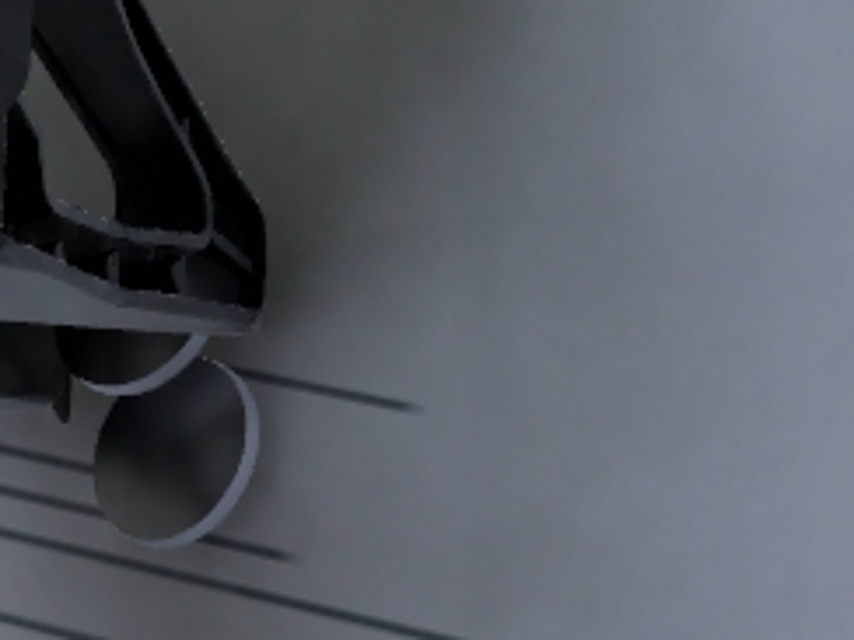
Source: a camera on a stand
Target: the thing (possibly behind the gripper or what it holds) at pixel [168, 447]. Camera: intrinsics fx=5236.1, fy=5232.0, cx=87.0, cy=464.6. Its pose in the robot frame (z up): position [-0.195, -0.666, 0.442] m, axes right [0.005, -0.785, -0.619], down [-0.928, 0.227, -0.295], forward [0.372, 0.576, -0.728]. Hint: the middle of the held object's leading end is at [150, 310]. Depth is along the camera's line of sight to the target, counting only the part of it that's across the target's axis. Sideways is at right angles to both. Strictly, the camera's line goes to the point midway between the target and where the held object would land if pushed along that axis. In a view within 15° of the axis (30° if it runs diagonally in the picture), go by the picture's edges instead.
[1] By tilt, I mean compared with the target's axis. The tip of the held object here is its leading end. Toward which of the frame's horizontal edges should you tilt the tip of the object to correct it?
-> Toward the top edge
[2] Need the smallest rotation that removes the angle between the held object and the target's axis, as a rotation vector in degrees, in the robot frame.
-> [-3, -5, 0]
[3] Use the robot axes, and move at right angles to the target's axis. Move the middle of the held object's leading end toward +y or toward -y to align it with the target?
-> -y
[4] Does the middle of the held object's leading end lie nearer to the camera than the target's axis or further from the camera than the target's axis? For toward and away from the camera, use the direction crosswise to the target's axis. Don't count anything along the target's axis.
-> Further
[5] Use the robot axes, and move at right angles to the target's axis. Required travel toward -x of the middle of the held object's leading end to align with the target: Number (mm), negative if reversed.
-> 15.2
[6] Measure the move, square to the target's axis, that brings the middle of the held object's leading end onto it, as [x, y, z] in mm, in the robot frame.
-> [-15.2, -1.6, 0.0]
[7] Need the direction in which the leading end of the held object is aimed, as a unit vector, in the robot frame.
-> [-0.09, 0.06, -0.99]
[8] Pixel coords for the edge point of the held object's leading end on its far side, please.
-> [88, 280]
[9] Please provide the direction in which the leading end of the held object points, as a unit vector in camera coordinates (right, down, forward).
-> [0.57, 0.39, 0.72]
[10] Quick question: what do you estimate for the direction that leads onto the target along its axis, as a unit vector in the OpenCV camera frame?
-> [0.62, 0.30, 0.73]
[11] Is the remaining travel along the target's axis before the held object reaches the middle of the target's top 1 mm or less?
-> Yes
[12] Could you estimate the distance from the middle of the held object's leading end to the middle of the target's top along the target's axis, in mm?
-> 0.9 mm
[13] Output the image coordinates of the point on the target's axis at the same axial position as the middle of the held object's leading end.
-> [162, 445]
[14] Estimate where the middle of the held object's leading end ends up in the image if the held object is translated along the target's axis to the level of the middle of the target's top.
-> [155, 313]
